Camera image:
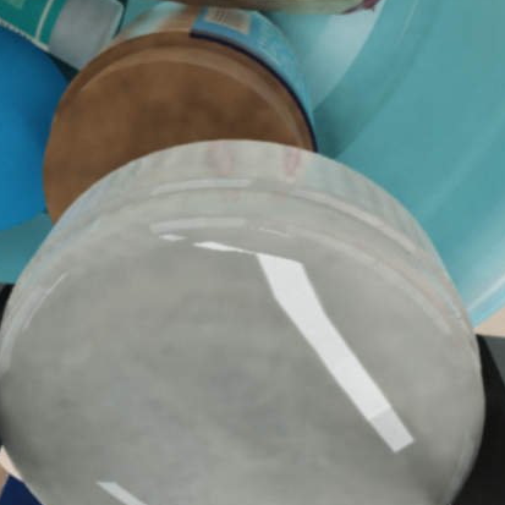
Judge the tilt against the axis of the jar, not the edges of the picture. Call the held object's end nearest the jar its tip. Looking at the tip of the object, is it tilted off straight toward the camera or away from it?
Away

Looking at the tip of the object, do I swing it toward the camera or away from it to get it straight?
Toward

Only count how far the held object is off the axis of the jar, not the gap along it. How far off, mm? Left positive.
-17 mm
